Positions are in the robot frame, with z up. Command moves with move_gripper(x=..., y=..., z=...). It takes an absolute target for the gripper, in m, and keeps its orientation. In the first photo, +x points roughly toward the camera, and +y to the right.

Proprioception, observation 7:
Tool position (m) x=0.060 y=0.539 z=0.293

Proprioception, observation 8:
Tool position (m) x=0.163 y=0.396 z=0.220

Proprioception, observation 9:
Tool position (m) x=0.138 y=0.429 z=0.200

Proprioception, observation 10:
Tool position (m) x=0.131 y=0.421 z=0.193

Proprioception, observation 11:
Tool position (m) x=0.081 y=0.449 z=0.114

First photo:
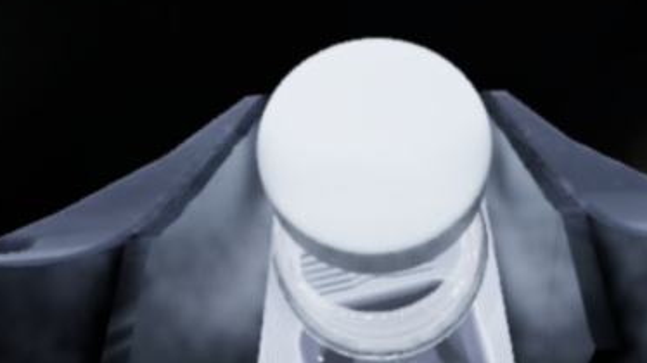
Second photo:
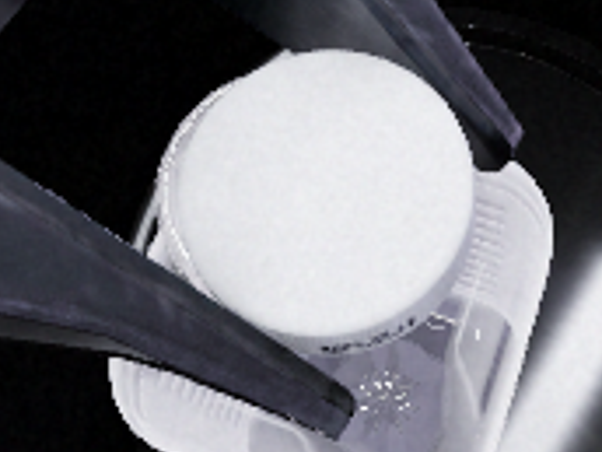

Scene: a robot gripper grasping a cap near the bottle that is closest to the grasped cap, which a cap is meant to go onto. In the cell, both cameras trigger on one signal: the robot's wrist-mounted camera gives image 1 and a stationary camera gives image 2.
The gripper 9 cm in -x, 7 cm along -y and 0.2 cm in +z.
move_gripper(x=-0.009, y=0.379, z=0.116)
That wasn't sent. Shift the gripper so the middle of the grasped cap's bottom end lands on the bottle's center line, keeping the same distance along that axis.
move_gripper(x=0.091, y=0.449, z=0.114)
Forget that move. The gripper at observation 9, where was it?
x=0.138 y=0.429 z=0.200
